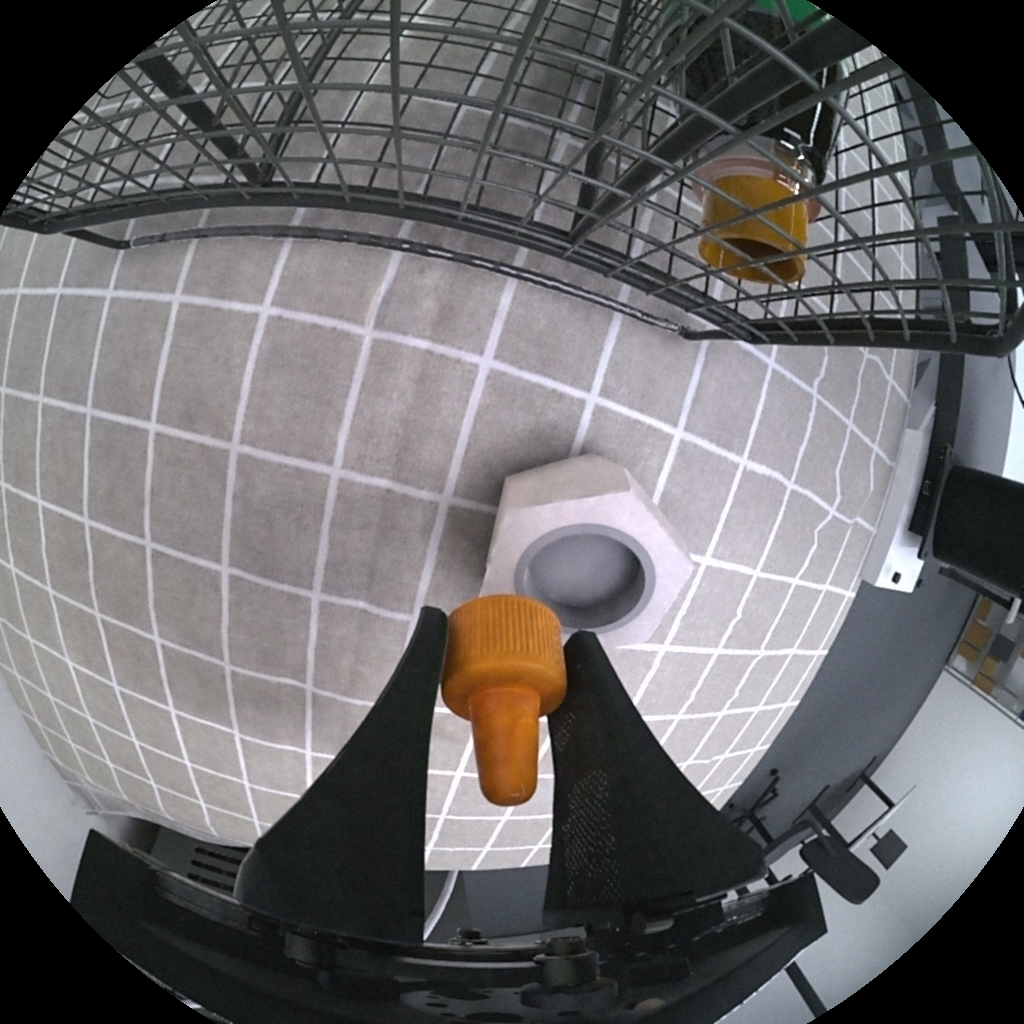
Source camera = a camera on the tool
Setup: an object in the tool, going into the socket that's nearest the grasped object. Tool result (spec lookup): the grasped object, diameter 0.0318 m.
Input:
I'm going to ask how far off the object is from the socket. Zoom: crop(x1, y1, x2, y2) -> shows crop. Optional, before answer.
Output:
crop(300, 330, 790, 820)
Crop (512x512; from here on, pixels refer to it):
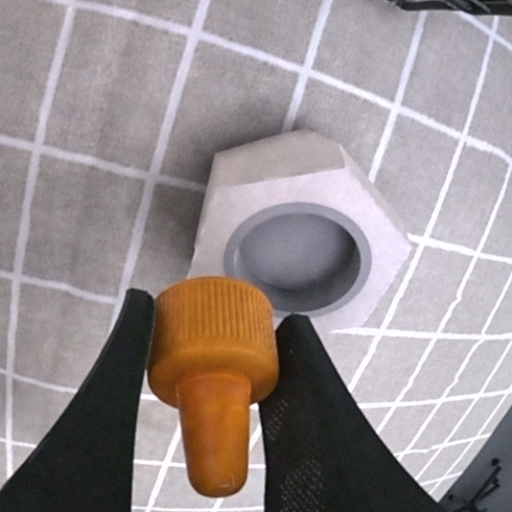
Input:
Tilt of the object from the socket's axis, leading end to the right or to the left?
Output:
left
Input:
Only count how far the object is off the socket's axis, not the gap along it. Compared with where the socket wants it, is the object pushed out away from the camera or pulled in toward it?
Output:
Pushed out
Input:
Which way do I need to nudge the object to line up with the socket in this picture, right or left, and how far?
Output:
Right, 22.1 mm
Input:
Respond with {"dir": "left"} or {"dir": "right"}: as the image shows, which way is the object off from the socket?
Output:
{"dir": "left"}
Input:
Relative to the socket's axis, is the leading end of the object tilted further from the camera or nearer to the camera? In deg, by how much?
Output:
nearer, 2.9°
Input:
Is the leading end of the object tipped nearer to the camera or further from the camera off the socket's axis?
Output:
nearer
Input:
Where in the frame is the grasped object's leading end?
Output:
x=210, y=319
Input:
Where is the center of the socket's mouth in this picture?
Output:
x=297, y=267
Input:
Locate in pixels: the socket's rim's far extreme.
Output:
x=289, y=312
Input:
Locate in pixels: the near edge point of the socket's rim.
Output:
x=306, y=212
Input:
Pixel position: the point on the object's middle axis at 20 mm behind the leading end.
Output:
x=213, y=386
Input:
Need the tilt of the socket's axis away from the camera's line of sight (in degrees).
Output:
38.5°
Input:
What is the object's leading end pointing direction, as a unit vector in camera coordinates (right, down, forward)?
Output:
[-0.06, -0.52, 0.85]
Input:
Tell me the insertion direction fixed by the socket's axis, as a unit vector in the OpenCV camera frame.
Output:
[0.14, -0.47, 0.87]
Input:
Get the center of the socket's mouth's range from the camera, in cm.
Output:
12.6 cm
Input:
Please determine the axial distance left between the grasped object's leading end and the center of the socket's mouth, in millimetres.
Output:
24.2 mm
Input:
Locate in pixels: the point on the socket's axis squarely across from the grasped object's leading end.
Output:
x=297, y=326
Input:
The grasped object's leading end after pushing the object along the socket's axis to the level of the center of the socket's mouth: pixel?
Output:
x=223, y=262
